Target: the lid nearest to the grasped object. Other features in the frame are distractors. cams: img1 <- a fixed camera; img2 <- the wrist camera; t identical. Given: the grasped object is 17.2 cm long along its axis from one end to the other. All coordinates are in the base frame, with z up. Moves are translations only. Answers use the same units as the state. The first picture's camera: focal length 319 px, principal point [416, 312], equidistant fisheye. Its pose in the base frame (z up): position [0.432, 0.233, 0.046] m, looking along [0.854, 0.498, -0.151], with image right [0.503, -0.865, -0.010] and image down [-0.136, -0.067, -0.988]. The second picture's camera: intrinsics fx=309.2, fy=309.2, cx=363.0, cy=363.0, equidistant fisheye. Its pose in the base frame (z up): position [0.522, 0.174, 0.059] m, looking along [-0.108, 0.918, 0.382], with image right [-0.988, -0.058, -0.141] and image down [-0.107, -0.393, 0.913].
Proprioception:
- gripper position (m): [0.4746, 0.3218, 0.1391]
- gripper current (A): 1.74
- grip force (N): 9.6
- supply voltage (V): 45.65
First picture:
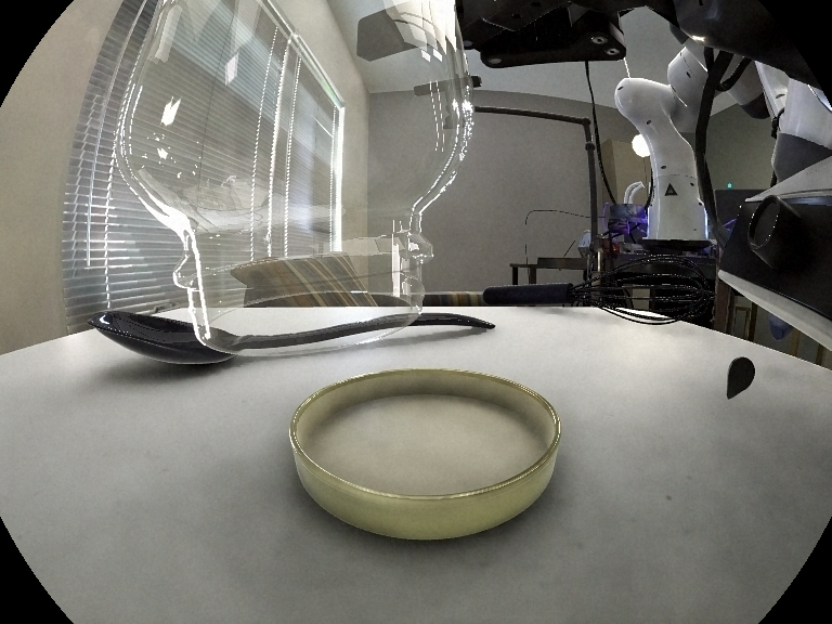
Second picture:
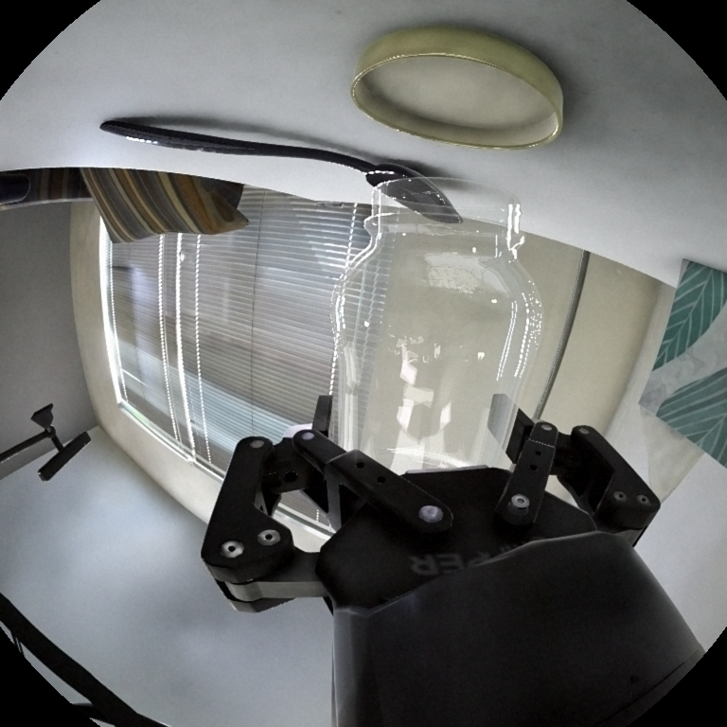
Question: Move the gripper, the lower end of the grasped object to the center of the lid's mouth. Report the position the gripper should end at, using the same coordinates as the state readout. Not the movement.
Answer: [0.4841, 0.2929, 0.1158]
